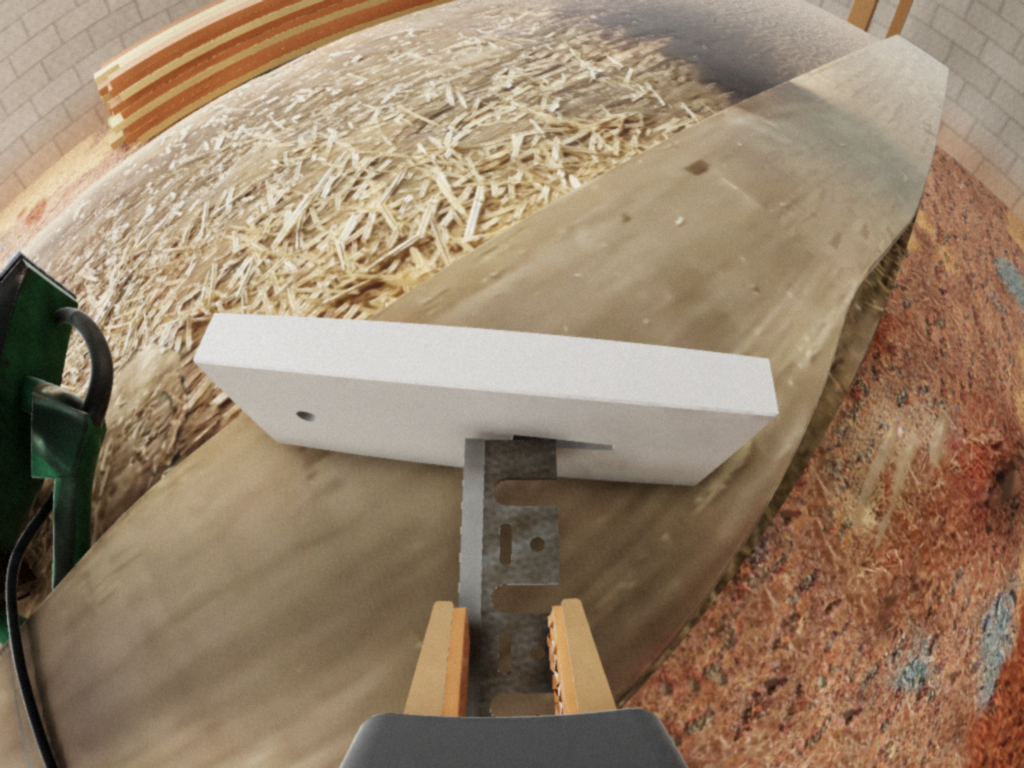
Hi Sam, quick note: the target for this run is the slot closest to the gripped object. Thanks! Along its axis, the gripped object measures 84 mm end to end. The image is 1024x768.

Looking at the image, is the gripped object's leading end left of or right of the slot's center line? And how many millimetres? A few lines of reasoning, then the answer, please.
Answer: Leading end at (510, 440), slot at (562, 444)
Gap along the axis ≈ 2.6 mm
Pushed straight in, it lands at (511, 432)
Its miss has a component of 52.6 px left
Scale that way ≈ 3.59 px/mm
Offset = 52.6 / 3.59 = 14.7 mm
So: 14.7 mm left

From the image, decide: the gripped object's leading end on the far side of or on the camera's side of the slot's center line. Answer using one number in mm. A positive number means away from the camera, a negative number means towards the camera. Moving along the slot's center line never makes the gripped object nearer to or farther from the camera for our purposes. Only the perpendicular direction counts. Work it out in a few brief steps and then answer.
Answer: Leading end at (510, 440), slot at (562, 444)
Gap along the axis ≈ 2.6 mm
Pushed straight in, it lands at (511, 432)
Its miss has a component of 8.1 px towards the camera
Scale that way ≈ 1.35 px/mm
Offset = 8.1 / 1.35 = 6.0 mm
So: -6.0

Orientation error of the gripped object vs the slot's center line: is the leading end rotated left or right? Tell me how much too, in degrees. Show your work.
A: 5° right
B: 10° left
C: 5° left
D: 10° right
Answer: Leading end at (510, 440)
50 mm back along its center line: (508, 630)
If it were straight, that would be at (489, 628)
The difference has a component of 19.2 px right
At about 4.15 px/mm, that's 19.2 / 4.15 = 4.6 mm
Its rear end leans asin(4.6 / 50) = 5° that way, so its leading end points left
So: C

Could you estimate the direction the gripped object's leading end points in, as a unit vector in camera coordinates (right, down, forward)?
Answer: [0.01, -0.88, 0.48]

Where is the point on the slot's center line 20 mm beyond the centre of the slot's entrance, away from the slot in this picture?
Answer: (558, 512)

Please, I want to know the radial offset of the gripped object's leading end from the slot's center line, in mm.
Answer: 15.8
